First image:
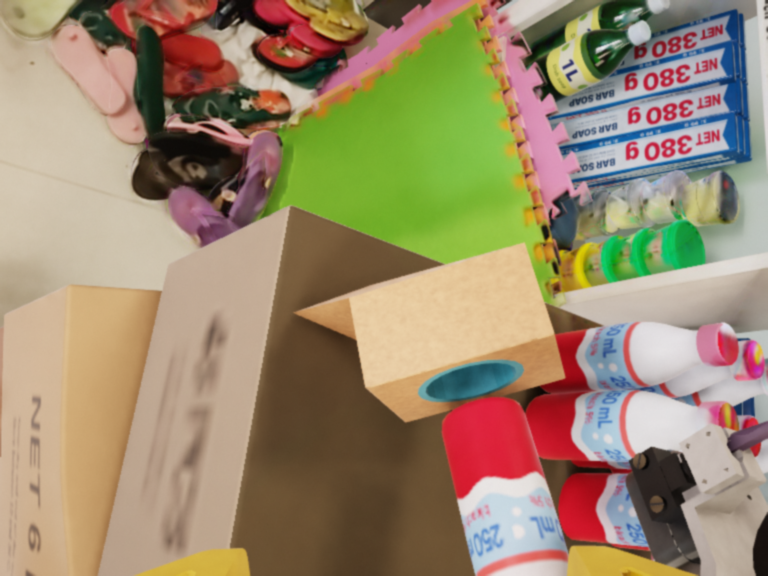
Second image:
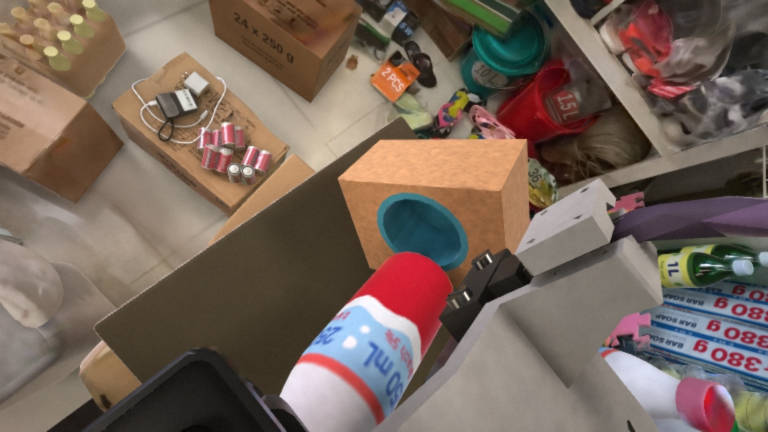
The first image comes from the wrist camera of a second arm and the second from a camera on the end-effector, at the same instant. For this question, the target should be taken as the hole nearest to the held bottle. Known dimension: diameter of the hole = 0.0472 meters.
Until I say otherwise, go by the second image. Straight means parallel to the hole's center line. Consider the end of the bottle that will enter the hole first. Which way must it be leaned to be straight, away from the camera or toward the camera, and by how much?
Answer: Toward the camera, 8°
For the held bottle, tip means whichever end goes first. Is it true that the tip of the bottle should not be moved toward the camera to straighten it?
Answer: No
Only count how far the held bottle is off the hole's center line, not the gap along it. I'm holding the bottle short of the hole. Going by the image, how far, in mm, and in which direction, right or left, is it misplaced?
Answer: 13.8 mm, right
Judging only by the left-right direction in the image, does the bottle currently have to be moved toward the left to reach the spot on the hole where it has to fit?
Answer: Yes
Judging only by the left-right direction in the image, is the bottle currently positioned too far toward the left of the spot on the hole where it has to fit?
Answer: No
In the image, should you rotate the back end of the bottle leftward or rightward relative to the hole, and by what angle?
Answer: Rightward, 4°
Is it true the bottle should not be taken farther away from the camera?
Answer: Yes
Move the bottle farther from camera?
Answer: No
